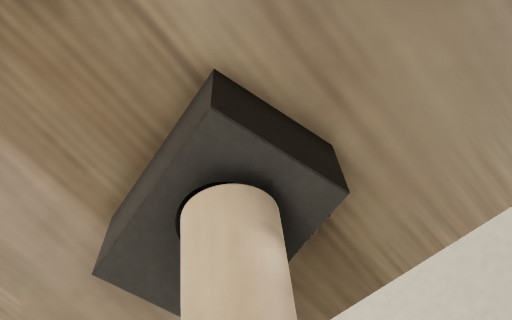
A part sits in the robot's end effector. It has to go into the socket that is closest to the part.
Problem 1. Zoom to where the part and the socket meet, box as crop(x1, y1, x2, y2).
crop(70, 50, 340, 320)
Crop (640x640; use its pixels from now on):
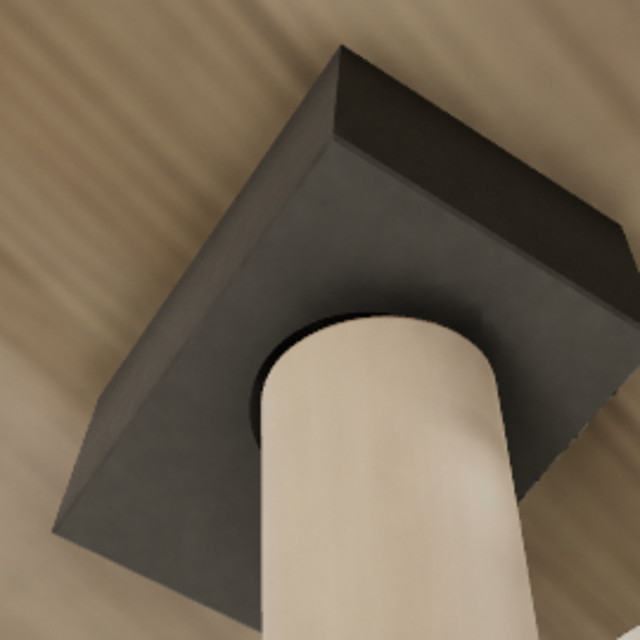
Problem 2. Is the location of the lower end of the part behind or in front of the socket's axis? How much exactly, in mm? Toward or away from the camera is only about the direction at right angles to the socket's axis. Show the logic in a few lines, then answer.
Leading end at (379, 393), socket at (368, 413)
Gap along the axis ≈ 7.9 mm
Pushed straight in, it lands at (379, 360)
Its miss has a component of 53.3 px toward the viewer
Scale that way ≈ 6.3 px/mm
Offset = 53.3 / 6.3 = 8.5 mm
=> In front, 8.5 mm
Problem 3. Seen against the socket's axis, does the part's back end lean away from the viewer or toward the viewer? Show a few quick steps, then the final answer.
If it were straight, the part would be seen about 33° from end-on
It's seen about 49° from end-on
Its back end leans 49 - 33 = 16° away from the viewer, so its leading end points toward the viewer
=> Away
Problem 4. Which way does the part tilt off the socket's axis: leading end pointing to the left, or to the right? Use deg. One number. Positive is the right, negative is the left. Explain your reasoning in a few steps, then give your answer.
Leading end at (379, 393)
30 mm back along its center line: (400, 600)
If it were straight, that would be at (378, 548)
The difference has a component of 22.6 px to the right
At about 9.24 px/mm, that's 22.6 / 9.24 = 2.4 mm
Its back end leans asin(2.4 / 30) = 5° that way, so its leading end points to the left
=> -5
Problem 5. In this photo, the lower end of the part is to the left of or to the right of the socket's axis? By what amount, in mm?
Right, 1.5 mm
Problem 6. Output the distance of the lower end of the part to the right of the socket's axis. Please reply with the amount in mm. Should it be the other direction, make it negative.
1.5
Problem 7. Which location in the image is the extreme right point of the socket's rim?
(486, 414)
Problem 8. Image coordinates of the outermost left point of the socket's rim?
(249, 413)
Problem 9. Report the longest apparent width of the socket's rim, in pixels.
236 px
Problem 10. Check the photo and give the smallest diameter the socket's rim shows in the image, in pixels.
194 px
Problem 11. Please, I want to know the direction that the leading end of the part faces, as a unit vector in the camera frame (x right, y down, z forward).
[-0.11, -0.69, 0.72]
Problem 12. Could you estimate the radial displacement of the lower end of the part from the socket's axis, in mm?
8.6 mm
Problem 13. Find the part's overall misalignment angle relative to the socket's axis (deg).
17°
